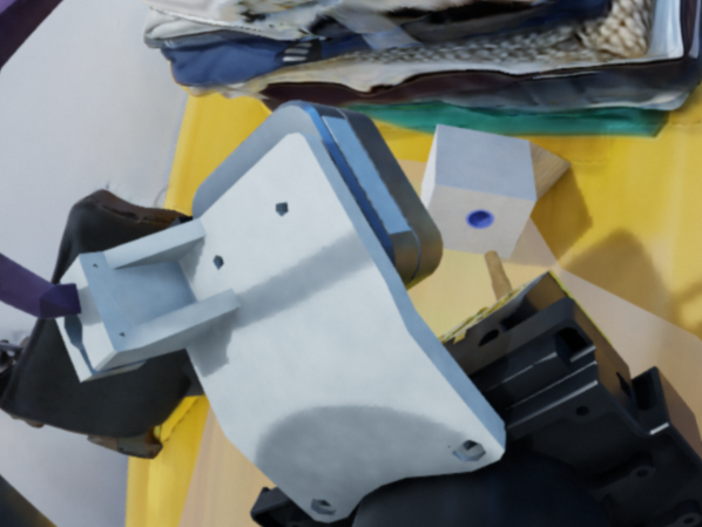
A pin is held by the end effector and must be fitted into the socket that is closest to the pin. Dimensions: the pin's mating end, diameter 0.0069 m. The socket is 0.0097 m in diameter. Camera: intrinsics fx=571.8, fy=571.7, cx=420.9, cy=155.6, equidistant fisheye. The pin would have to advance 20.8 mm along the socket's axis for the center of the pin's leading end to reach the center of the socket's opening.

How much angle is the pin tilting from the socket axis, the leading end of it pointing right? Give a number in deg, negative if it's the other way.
-14

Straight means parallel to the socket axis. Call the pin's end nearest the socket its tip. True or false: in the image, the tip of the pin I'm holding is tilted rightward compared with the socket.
False

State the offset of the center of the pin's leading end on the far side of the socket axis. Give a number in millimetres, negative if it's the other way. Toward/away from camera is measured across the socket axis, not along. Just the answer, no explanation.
-2.3

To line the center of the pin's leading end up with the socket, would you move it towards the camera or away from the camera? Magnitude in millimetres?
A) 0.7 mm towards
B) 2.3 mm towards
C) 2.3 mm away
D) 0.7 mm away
C

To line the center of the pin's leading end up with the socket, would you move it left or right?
Left

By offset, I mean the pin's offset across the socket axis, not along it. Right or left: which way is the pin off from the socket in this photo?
It's off to the right.
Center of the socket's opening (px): (480, 219)
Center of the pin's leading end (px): (490, 254)
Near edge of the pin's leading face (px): (490, 249)
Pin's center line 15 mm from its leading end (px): (500, 284)
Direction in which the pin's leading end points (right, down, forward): [-0.19, -0.66, 0.73]
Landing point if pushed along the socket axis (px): (488, 215)
